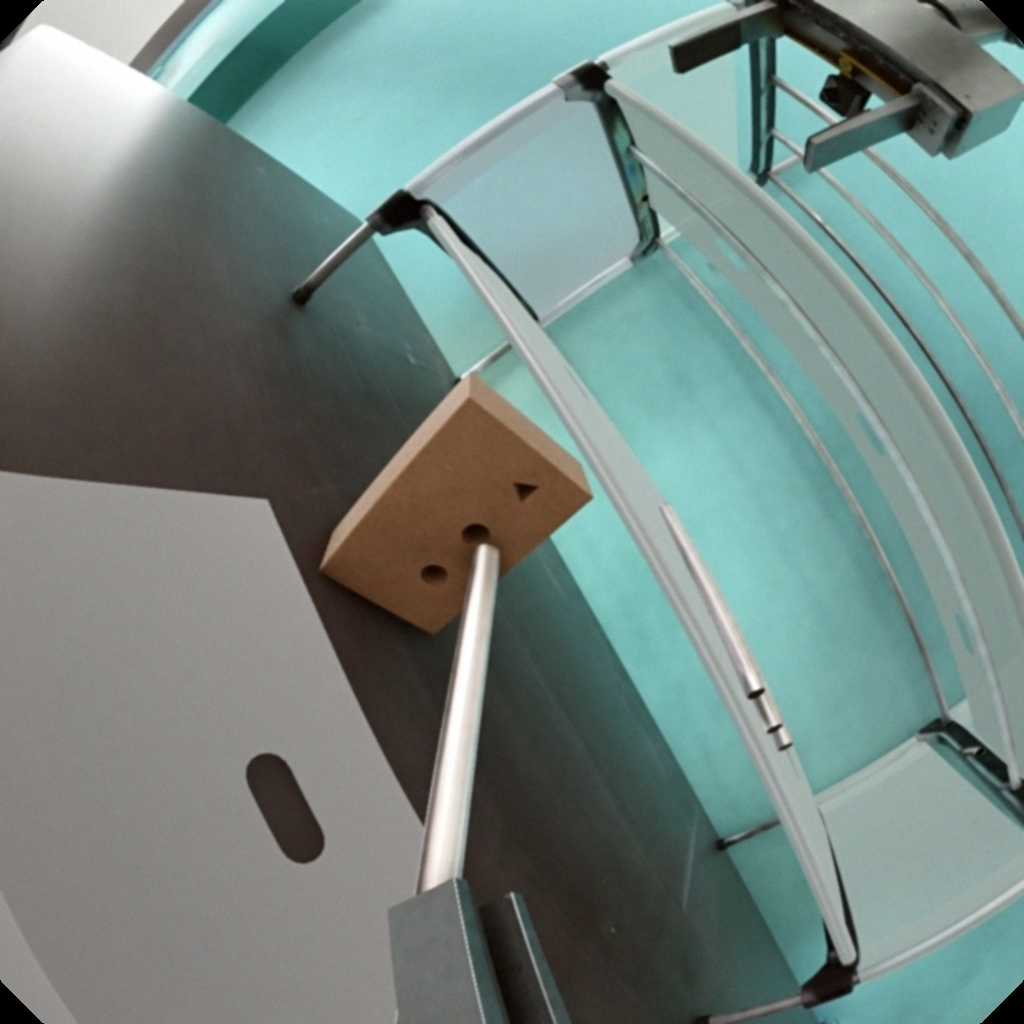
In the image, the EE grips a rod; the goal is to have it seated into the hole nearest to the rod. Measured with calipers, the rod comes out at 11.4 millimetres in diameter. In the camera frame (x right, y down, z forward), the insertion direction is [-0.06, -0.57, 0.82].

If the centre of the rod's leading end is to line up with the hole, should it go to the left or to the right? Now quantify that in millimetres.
Left, 4.5 mm
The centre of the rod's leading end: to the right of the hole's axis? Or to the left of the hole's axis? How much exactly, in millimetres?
Right, 4.5 mm
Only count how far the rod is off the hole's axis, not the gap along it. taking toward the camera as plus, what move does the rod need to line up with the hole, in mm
+7.7 mm
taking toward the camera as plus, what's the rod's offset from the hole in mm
-7.7 mm
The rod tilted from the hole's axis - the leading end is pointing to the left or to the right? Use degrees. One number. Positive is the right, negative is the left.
7
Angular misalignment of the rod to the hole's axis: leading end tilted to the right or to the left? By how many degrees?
Right, 7 degrees
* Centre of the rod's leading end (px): (487, 554)
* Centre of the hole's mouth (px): (476, 535)
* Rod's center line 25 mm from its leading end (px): (480, 595)
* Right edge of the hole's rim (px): (491, 535)
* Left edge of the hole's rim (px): (461, 536)
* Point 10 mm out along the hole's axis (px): (476, 550)
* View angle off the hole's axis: 38 degrees
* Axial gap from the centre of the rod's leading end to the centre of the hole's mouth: 3.5 mm
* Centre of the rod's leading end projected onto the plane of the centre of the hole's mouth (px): (486, 549)
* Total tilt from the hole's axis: 7 degrees
